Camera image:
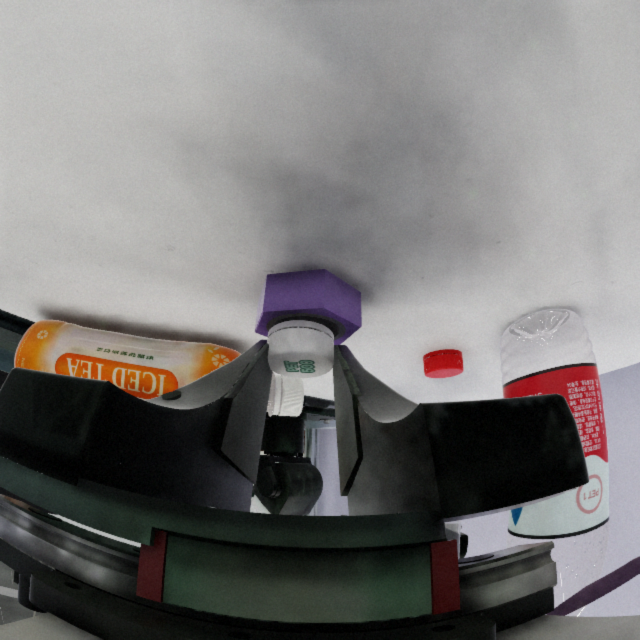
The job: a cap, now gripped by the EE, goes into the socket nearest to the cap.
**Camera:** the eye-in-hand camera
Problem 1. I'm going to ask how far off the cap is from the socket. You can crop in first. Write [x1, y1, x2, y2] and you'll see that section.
[230, 300, 370, 440]
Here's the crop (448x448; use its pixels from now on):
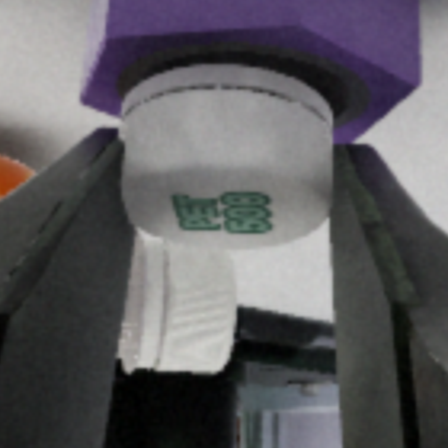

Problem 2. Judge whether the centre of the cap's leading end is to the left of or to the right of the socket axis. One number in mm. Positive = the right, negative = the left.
-2

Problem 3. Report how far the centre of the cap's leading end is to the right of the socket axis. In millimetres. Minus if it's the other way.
-2

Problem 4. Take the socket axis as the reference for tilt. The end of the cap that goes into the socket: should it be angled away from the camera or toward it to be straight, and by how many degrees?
Toward the camera, 8°

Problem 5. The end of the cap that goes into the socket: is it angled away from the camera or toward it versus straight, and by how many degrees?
Away from the camera, 8°

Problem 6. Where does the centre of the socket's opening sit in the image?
x=243, y=96

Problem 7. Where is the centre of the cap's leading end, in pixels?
x=227, y=119

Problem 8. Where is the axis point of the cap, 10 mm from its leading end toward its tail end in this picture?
x=223, y=182

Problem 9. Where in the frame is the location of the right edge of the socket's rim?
x=350, y=102

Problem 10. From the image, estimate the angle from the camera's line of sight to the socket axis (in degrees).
68°

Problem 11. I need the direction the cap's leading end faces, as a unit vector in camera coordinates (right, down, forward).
[0.01, -0.85, 0.52]

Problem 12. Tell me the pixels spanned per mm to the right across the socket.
6.9

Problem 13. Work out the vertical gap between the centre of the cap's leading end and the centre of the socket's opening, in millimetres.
4 mm

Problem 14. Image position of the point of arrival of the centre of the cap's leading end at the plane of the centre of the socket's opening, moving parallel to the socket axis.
x=228, y=95

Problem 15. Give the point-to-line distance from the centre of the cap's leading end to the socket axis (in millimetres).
2 mm
